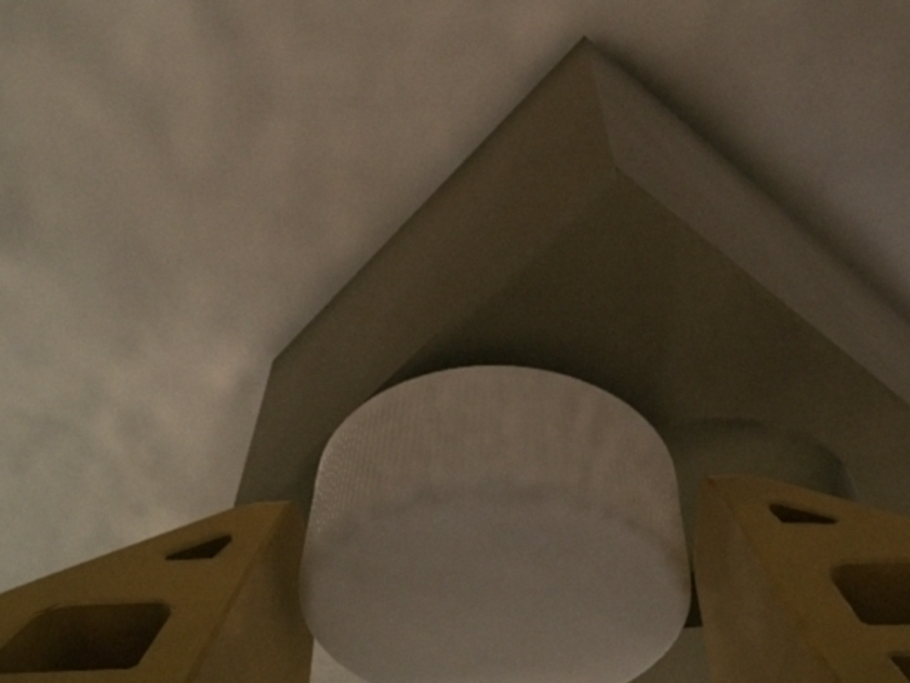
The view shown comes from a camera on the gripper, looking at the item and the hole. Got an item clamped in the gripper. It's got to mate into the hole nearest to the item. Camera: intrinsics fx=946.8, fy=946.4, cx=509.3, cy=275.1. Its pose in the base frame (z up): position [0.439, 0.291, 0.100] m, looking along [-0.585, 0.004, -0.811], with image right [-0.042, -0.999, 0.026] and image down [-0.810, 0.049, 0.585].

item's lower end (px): (496, 496)
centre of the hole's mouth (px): (697, 533)
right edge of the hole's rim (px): (859, 514)
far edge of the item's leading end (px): (521, 601)
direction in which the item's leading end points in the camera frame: [0.00, -0.60, 0.80]
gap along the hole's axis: 6 mm
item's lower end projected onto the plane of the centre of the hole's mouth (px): (496, 454)
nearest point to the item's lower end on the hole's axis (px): (707, 575)
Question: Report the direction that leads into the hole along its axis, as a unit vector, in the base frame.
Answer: [0.00, 0.00, -1.00]
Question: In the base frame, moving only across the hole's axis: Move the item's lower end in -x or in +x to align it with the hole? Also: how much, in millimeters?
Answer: -x, 15 mm
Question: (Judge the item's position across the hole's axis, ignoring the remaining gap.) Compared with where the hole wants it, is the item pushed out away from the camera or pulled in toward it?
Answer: Pulled in
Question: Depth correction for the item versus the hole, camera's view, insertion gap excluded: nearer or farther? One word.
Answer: farther
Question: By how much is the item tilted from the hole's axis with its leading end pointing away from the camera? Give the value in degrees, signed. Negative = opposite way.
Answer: -1
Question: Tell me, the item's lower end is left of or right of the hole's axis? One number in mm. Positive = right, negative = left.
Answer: -21
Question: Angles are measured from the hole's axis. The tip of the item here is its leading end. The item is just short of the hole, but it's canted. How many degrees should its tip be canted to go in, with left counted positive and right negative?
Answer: +2°
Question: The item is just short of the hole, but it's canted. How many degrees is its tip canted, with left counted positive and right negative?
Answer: -2°
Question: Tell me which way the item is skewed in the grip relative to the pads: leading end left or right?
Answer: right
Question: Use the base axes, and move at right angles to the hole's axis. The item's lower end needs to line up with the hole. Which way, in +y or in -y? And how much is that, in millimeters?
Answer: -y, 22 mm
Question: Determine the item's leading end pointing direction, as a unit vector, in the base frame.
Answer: [0.02, -0.03, -1.00]
